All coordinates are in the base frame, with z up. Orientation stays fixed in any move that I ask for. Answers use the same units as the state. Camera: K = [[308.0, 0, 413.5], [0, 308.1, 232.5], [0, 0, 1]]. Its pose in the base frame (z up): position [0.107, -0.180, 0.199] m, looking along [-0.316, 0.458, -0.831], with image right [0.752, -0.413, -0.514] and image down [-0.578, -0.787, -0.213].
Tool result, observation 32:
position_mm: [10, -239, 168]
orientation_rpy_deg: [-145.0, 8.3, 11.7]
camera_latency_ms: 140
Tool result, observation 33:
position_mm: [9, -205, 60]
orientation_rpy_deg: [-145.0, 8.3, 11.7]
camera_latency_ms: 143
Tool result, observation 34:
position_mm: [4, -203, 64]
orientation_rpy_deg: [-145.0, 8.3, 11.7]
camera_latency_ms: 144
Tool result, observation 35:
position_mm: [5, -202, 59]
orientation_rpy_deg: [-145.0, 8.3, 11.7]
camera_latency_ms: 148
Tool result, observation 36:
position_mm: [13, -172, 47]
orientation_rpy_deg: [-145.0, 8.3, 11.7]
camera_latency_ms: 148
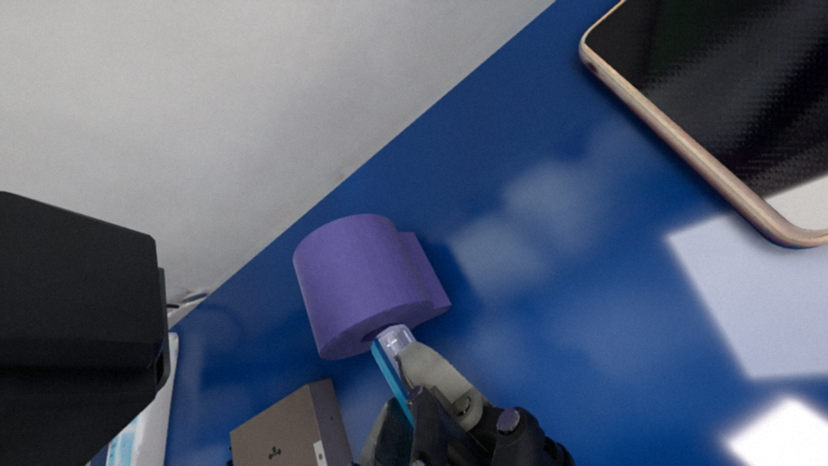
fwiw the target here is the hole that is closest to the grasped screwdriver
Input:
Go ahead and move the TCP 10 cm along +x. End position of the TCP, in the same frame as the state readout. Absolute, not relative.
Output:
[113, -172, 47]
